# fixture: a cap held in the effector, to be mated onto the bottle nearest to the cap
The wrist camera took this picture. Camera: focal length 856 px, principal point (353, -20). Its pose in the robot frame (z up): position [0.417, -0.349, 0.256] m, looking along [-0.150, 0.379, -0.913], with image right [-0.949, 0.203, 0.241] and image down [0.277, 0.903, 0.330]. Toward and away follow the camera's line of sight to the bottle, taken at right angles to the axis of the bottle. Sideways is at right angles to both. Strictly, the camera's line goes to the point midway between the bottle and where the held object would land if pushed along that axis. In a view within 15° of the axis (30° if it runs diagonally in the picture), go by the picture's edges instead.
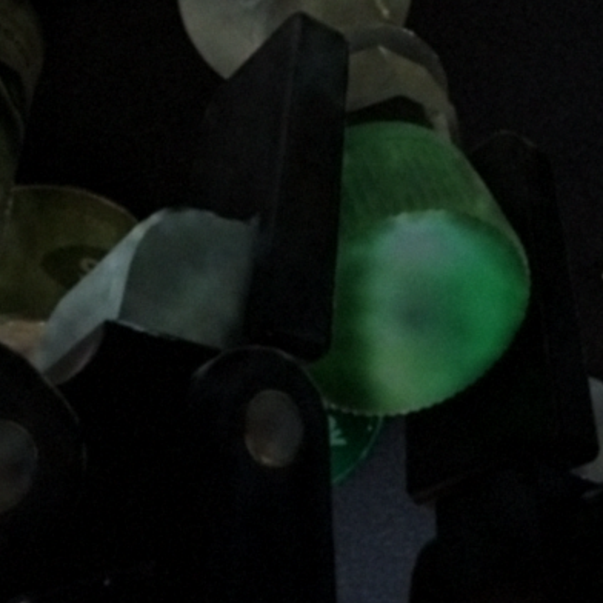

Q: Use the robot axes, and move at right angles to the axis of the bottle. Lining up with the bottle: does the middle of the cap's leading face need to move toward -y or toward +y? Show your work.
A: Move to the right ≈ 5.5 mm, along [-0.98, -0.18, 0.00]
Move further from the camera ≈ 3.0 mm, along [-0.18, 0.98, 0.00]
y: 5.5 × -0.18 + 3.0 × 0.98 = 2.0 mm
So: +y
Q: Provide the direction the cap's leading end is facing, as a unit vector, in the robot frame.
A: [-0.01, -0.02, -1.00]
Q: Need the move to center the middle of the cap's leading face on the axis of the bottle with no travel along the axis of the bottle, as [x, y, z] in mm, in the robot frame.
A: [-5.9, 2.0, 0.0]
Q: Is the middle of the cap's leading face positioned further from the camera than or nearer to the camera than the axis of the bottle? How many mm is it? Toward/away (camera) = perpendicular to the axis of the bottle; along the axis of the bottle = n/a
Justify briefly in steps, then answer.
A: Leading end at (370, 221), bottle at (389, 157)
Gap along the axis ≈ 13.6 mm
Pushed straight on, it lands at (342, 159)
Its miss has a component of 19.7 px nearer to the camera
Scale that way ≈ 6.49 px/mm
Offset = 19.7 / 6.49 = 3.0 mm
So: Nearer, 3.0 mm
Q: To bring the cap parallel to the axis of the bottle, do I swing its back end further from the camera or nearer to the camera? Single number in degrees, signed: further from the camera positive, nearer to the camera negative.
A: -1
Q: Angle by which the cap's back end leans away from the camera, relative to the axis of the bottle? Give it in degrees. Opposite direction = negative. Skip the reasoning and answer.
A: 1
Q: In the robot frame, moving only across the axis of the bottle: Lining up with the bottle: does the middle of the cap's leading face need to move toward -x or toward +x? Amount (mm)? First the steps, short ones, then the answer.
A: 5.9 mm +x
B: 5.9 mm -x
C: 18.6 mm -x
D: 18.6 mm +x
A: Move to the right ≈ 5.5 mm, along [-0.98, -0.18, 0.00]
Move further from the camera ≈ 3.0 mm, along [-0.18, 0.98, 0.00]
x: 5.5 × -0.98 + 3.0 × -0.18 = -5.9 mm
So: B
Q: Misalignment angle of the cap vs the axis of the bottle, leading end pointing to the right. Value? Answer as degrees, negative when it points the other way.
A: 1
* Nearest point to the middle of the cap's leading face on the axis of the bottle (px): (422, 219)
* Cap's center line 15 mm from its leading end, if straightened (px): (409, 311)
